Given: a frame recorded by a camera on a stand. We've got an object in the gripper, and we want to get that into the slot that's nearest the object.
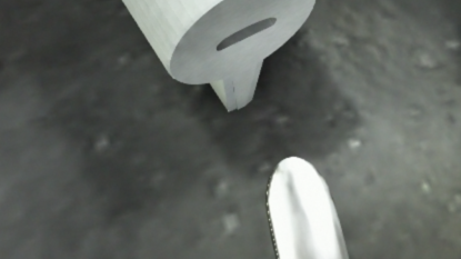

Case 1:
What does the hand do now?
Tilt the object's tail end 19.0° to the right and 6.3° away from the viewer, pivoting on its leading end. Move the object 0.0072 m to the right and 0.0049 m away from the viewer. Then slide it straight in.
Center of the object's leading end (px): (289, 159)
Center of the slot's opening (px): (247, 32)
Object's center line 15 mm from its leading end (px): (307, 237)
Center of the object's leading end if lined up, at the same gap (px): (323, 142)
